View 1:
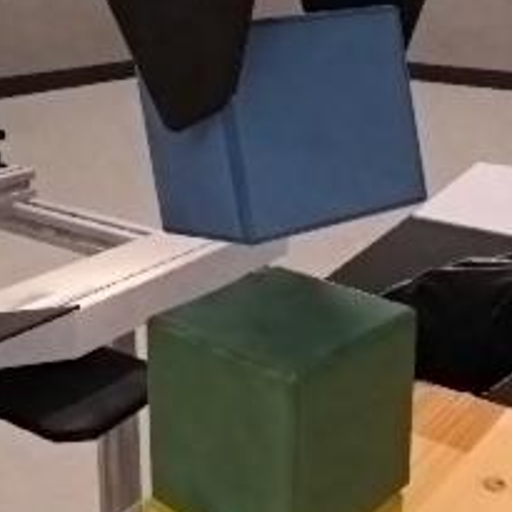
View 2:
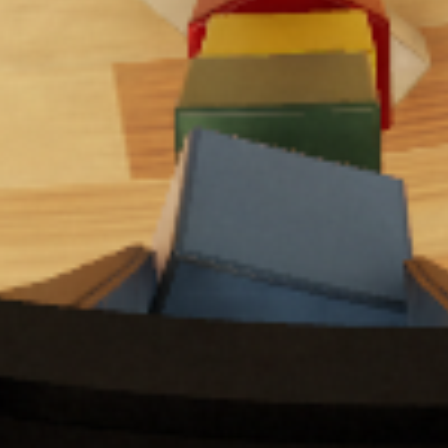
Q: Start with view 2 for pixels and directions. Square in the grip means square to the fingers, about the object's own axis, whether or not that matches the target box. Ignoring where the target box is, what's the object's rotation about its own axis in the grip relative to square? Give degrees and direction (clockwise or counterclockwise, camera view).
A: 15° clockwise
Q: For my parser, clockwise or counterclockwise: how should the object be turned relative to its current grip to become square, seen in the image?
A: counterclockwise
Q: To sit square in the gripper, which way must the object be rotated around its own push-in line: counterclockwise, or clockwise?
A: It must be rotated counterclockwise, by 15 degrees.
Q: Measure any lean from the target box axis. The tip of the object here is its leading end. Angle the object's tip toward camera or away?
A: away
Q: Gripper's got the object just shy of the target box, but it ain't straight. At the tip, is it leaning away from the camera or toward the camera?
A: Toward
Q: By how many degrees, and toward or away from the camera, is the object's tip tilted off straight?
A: 14 degrees, toward the camera.
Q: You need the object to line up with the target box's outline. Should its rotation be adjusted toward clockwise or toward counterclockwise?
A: It should be adjusted toward counterclockwise.
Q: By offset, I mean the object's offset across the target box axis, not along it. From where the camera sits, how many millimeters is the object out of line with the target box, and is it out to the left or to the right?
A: 2 mm, to the left
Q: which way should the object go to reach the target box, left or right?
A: right
